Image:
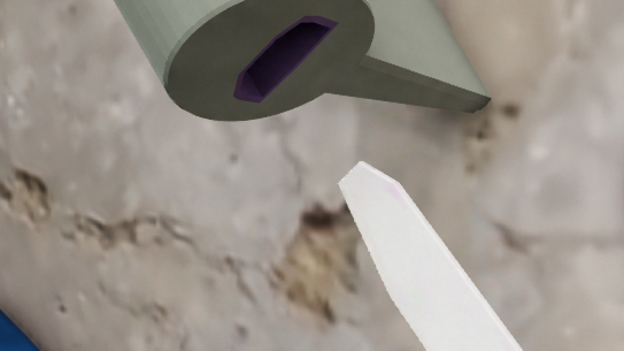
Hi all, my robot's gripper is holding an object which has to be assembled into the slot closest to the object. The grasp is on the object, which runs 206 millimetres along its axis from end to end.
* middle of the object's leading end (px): [350, 171]
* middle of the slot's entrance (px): [279, 60]
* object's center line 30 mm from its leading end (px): [441, 304]
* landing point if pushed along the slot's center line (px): [301, 88]
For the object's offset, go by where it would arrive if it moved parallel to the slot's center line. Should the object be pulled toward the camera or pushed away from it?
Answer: pulled
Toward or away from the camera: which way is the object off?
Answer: Away from the camera
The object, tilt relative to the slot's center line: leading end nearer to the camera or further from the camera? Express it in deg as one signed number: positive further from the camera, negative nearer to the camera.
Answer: -1
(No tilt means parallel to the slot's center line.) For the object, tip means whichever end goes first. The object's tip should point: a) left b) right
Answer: b
